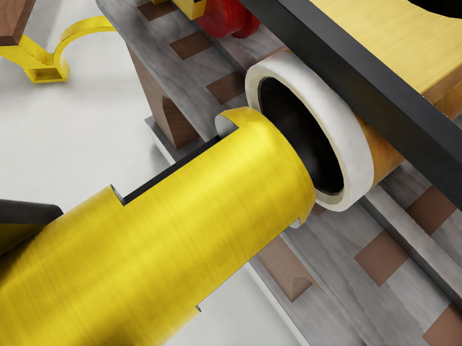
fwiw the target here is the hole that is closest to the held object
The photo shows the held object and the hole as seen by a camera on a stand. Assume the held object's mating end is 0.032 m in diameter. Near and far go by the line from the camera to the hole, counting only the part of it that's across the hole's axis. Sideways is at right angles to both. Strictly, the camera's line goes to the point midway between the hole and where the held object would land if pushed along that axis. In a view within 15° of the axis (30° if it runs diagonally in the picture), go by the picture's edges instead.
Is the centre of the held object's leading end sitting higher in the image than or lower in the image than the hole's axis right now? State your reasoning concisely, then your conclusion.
Leading end at [277, 155], hole at [294, 139]
Gap along the axis ≈ 5.0 mm
Pushed straight in, it lands at [293, 144]
Its miss has a component of 4.0 px toward the bottom of the picture
Scale that way ≈ 4.1 px/mm
Offset = 4.0 / 4.1 = 1.0 mm
=> Lower
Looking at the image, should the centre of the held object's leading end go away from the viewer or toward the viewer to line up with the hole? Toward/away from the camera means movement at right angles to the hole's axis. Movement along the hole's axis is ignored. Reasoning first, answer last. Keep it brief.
Leading end at [277, 155], hole at [294, 139]
Gap along the axis ≈ 5.0 mm
Pushed straight in, it lands at [293, 144]
Its miss has a component of 3.1 px away from the viewer
Scale that way ≈ 1.35 px/mm
Offset = 3.1 / 1.35 = 2.3 mm
=> Toward
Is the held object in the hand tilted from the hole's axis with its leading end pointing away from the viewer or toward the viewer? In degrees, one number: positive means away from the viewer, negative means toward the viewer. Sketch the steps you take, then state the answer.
Leading end at [277, 155]
50 mm back along its center line: [63, 316]
If it were straight, that would be at [56, 308]
The difference has a component of 1.3 px away from the viewer
At about 1.29 px/mm, that's 1.3 / 1.29 = 1.0 mm
Its tail end leans asin(1.0 / 50) = 1° that way, so its leading end points toward the viewer
=> -1
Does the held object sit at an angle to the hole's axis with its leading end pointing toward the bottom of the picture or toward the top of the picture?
Up
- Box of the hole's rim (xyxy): [252, 75, 342, 200]
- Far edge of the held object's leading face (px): [265, 163]
